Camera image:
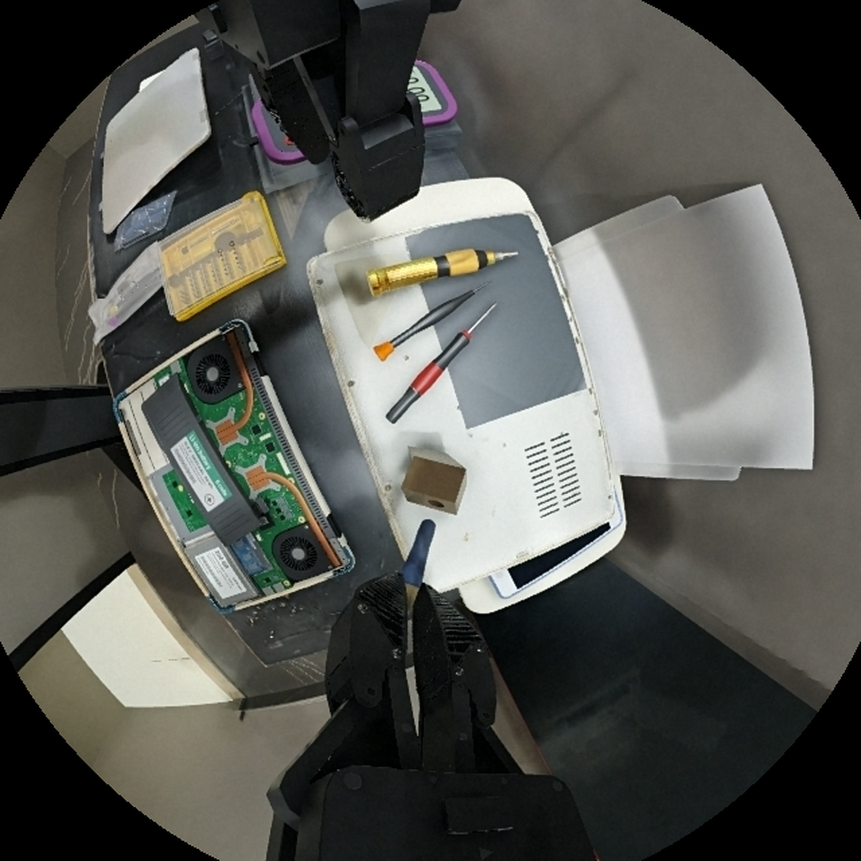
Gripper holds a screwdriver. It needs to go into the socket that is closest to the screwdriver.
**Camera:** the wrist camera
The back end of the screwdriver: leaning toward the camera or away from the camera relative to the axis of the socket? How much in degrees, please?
5° toward

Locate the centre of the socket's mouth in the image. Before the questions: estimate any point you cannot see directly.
(435, 503)

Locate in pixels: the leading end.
(429, 520)

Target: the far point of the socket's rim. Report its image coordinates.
(435, 506)

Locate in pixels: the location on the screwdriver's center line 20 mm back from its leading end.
(420, 548)

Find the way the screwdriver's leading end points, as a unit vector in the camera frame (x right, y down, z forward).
[0.29, -0.76, 0.59]

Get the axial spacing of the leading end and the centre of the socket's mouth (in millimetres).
16.3

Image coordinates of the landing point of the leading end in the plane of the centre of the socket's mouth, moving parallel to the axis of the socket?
(438, 497)

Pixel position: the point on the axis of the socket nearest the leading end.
(428, 525)
